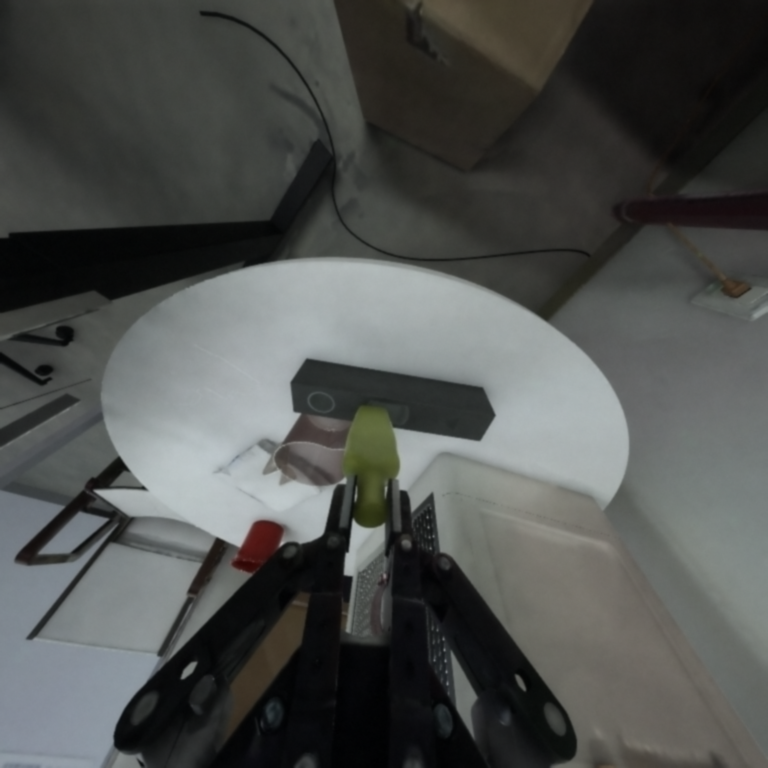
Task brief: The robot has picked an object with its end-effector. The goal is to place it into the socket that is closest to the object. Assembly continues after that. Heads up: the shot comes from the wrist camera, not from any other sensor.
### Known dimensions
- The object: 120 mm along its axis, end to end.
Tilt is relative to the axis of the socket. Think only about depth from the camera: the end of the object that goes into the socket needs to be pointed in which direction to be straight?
Toward the camera

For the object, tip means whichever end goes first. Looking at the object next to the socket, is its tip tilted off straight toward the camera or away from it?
Its tip is tilted off away from the camera.

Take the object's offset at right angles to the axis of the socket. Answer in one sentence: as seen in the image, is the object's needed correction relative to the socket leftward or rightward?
Its needed correction is rightward.

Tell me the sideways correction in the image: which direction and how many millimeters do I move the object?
Right, 16 mm

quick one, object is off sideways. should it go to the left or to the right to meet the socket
to the right

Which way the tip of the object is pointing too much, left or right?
It points too much to the left.

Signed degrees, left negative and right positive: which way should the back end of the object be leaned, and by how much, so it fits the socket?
-5°

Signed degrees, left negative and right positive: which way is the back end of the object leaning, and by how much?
+5°
